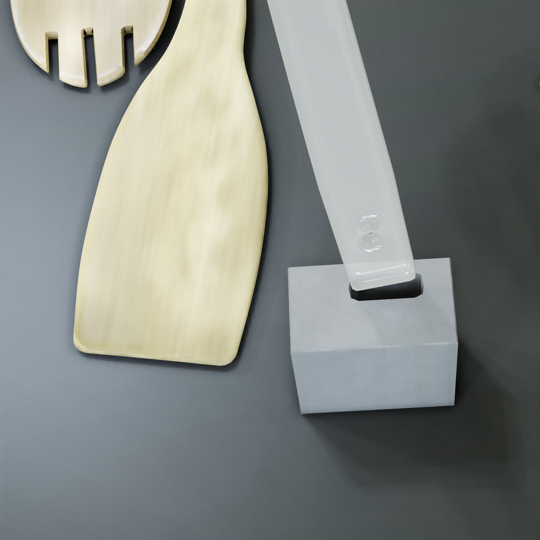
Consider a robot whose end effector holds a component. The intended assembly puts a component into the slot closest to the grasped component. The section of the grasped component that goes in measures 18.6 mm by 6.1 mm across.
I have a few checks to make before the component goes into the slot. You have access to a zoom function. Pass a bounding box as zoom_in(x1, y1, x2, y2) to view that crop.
zoom_in(220, 90, 470, 340)
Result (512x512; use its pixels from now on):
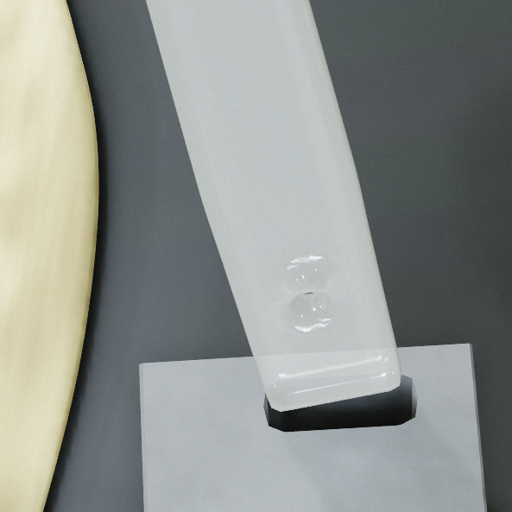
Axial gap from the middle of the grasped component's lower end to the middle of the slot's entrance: 3.5 mm
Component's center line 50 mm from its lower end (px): [261, 134]
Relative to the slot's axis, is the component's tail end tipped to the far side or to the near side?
Far side
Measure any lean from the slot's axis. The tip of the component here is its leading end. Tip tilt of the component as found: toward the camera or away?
As found, the tip is tilted 11° toward the camera.
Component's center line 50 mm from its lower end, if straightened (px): [329, 194]
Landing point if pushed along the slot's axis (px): [336, 402]
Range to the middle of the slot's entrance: 40.6 cm
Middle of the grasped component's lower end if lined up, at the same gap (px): [340, 390]
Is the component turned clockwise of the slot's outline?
No.
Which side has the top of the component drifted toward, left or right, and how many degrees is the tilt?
Left, 9°
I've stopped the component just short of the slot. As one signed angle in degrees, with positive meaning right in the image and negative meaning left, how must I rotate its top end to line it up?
9°
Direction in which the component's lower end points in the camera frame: [0.23, 0.61, 0.76]
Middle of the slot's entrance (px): [340, 402]
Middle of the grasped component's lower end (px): [336, 389]
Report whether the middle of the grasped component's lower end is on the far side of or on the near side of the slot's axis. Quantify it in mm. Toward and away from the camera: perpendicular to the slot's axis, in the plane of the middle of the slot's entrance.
Far side, 0.1 mm
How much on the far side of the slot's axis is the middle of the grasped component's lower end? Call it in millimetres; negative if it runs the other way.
0.1
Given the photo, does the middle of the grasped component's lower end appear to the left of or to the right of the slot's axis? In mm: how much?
Left, 0.5 mm
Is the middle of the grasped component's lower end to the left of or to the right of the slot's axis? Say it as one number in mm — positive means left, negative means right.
0.5
